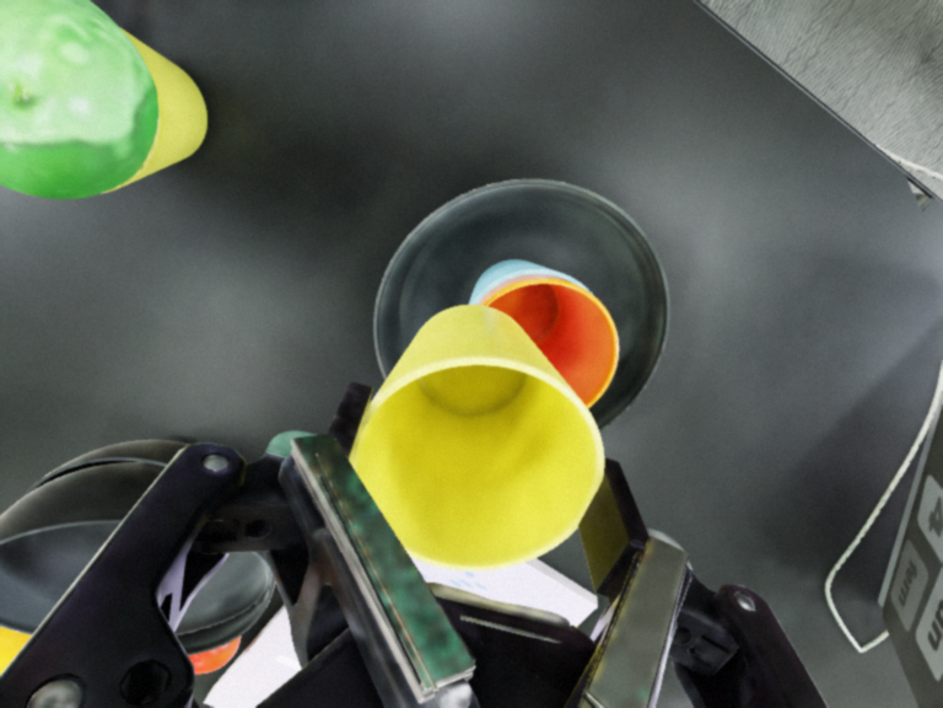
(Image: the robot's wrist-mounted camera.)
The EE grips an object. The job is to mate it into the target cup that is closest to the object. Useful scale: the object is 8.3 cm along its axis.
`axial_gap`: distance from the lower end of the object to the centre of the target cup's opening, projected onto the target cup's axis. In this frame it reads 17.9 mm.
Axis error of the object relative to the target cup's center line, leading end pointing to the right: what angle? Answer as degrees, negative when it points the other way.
+2
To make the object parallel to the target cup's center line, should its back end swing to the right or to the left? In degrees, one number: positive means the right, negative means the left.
+2
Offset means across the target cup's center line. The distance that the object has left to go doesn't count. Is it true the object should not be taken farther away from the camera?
No
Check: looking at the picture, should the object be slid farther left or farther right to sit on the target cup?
Farther right
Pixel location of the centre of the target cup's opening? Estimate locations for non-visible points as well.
(539, 357)
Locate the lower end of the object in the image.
(471, 361)
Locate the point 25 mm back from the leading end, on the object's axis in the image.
(472, 387)
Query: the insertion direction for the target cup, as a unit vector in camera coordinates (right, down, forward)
[-0.05, -0.37, 0.93]
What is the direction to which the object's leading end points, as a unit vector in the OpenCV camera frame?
[-0.02, -0.40, 0.92]
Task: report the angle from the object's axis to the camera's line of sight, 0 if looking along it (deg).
24
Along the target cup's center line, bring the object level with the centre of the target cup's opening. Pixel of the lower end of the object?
(469, 347)
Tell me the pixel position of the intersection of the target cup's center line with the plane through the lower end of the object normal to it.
(546, 372)
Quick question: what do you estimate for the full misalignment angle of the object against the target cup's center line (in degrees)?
3
